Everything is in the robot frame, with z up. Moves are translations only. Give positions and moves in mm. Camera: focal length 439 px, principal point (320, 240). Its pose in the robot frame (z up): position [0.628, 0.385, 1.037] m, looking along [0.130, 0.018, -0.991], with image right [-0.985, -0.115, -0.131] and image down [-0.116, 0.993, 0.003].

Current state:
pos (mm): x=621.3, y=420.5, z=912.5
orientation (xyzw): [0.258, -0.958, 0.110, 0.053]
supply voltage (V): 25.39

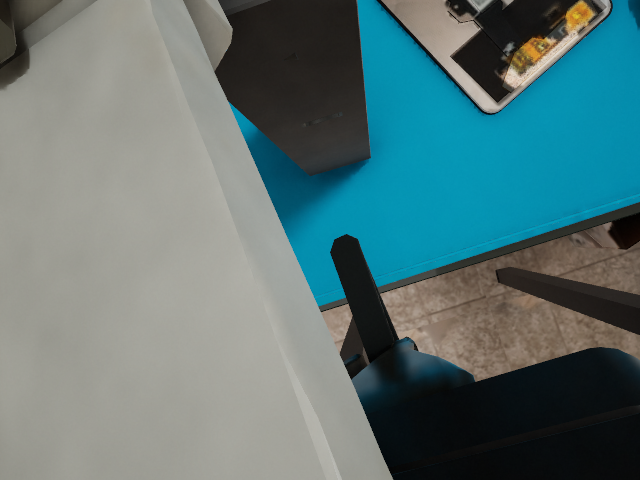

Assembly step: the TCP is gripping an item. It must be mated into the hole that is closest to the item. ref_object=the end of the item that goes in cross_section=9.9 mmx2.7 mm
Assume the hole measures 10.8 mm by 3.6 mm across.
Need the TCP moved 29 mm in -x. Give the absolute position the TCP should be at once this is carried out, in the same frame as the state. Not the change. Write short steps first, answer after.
Now at x=621.3, y=420.5, z=912.5
Move by x=-29.0, y=0.0, z=0.0
x: 621.3 - 29.0 = 592.3
y: 420.5 + 0.0 = 420.5
z: 912.5 + 0.0 = 912.5
=> x=592.3, y=420.5, z=912.5

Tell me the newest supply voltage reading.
25.39 V
